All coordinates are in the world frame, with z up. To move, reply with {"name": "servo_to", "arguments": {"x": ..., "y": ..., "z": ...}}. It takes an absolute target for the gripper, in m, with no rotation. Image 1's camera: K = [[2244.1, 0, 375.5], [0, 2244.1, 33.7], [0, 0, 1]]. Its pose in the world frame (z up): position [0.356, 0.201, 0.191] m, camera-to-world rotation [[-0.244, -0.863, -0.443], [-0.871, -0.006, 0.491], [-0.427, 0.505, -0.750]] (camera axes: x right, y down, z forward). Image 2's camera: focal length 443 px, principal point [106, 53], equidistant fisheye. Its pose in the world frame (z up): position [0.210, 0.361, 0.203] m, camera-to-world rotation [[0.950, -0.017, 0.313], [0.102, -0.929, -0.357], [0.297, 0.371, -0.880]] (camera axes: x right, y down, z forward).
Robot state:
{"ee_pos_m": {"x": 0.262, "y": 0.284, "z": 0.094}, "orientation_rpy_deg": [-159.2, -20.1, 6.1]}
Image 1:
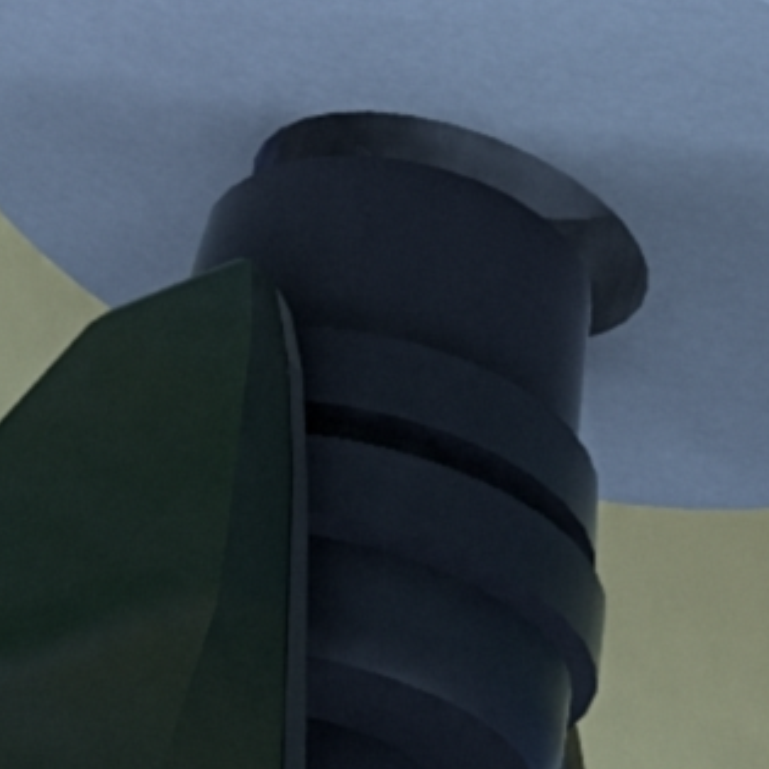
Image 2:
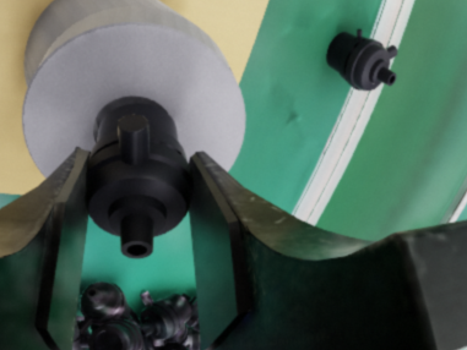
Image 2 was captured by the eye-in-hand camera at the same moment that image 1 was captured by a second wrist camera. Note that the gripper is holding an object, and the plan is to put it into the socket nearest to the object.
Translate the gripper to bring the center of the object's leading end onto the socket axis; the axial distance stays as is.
{"name": "servo_to", "arguments": {"x": 0.261, "y": 0.282, "z": 0.093}}
